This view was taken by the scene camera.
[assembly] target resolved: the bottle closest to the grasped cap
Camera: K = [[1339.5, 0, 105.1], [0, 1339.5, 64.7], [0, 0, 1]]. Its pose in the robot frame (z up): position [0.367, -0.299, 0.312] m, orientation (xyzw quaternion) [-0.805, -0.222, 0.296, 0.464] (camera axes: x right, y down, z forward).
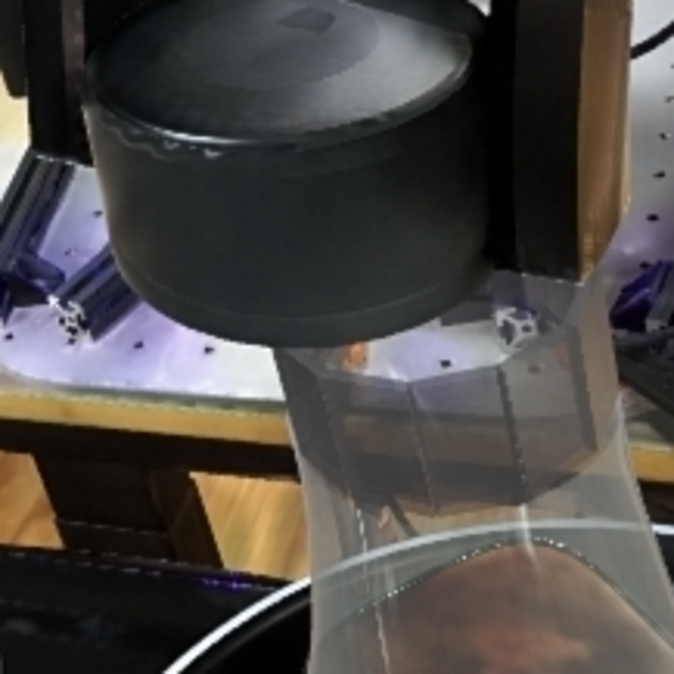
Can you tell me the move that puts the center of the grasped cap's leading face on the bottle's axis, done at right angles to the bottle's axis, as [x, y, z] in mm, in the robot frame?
[4.0, 11.1, 0.0]
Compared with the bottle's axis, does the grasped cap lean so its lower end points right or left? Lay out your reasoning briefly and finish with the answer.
Lower end at (305, 220)
10 mm back along its center line: (294, 131)
If it were straight, that would be at (283, 131)
The difference has a component of 11.2 px right
At about 10.76 px/mm, that's 11.2 / 10.76 = 1.0 mm
Its tail end leans asin(1.0 / 10) = 6° that way, so its lower end points left
Final answer: left
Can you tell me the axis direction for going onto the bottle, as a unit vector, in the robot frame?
[0.00, 0.00, -1.00]
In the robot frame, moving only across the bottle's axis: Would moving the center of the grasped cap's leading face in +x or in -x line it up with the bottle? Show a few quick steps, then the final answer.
Move right ≈ 10.0 mm, along [0.79, 0.62, 0.00]
Move away from the camera ≈ 6.3 mm, along [-0.62, 0.79, 0.00]
x: 10.0 × 0.79 + 6.3 × -0.62 = 4.0 mm
Final answer: +x
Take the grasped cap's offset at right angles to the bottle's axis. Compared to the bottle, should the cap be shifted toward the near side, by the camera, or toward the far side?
Toward the far side, 6.3 mm.
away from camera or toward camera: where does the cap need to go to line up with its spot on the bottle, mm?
away from camera, 6.3 mm
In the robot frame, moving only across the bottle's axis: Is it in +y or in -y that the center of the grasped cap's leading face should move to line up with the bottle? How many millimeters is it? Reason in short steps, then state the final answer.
Move right ≈ 10.0 mm, along [0.79, 0.62, 0.00]
Move away from the camera ≈ 6.3 mm, along [-0.62, 0.79, 0.00]
y: 10.0 × 0.62 + 6.3 × 0.79 = 11.2 mm
Final answer: 11.2 mm +y
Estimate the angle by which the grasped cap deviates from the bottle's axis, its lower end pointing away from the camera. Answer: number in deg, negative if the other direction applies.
2
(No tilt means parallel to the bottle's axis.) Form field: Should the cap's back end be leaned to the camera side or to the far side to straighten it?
The back end should be leaned 2° to the far side.
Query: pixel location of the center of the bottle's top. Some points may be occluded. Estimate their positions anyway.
(423, 278)
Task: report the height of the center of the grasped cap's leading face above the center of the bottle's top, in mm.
13.8
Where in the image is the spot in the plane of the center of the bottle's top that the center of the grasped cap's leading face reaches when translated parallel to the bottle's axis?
(334, 333)
